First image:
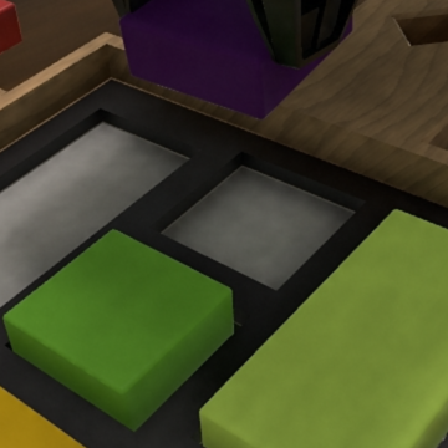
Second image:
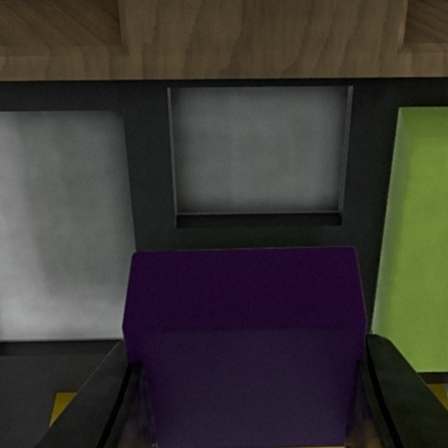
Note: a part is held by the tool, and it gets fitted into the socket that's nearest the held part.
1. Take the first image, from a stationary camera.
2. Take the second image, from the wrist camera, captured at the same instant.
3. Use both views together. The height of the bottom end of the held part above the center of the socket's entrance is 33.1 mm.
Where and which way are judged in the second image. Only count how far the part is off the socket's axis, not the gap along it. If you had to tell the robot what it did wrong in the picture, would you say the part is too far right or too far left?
I'd say it's too far left.

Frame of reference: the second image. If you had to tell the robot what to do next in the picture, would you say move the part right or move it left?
I'd say move it right.

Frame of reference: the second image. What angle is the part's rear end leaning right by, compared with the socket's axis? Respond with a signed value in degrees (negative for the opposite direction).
-1

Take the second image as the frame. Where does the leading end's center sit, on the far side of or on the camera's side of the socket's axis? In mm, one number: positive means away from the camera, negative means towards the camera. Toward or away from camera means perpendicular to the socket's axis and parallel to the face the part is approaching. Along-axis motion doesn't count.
-0.6

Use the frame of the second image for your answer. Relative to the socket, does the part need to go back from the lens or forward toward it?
Back from the lens, 0.6 mm.

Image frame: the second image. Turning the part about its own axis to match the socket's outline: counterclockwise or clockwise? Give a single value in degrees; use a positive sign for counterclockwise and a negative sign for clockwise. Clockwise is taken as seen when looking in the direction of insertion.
-1

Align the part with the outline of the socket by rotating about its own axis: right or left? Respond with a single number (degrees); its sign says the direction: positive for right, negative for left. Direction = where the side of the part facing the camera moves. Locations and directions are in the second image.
1

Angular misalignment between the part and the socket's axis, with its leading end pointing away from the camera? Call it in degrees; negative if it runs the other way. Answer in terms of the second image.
-6

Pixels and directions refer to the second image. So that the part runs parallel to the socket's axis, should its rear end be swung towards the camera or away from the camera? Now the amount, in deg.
6° towards

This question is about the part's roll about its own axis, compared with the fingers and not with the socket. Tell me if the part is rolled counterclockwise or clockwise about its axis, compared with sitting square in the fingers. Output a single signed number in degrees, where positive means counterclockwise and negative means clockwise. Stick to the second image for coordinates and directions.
0

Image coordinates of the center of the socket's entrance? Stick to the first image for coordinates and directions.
(257, 214)

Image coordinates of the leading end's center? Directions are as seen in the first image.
(241, 54)

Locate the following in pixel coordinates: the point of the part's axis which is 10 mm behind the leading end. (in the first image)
(235, 1)

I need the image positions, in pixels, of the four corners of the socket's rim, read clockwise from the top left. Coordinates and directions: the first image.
(147, 227), (241, 151), (367, 201), (276, 291)

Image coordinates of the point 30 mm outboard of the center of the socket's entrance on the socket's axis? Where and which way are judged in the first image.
(253, 77)

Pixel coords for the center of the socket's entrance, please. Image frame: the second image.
(259, 160)

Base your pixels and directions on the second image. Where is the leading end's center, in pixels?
(246, 314)

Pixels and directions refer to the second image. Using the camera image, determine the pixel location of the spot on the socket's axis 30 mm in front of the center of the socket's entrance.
(267, 298)

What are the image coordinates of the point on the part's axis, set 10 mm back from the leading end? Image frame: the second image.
(247, 385)

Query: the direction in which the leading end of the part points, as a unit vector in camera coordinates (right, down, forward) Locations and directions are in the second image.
[-0.02, -0.59, 0.81]

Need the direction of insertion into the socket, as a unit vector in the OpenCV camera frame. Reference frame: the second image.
[-0.03, -0.50, 0.86]

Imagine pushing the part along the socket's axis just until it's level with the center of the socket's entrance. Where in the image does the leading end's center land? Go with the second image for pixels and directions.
(242, 158)

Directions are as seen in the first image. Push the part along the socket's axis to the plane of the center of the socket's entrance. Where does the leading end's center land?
(246, 207)
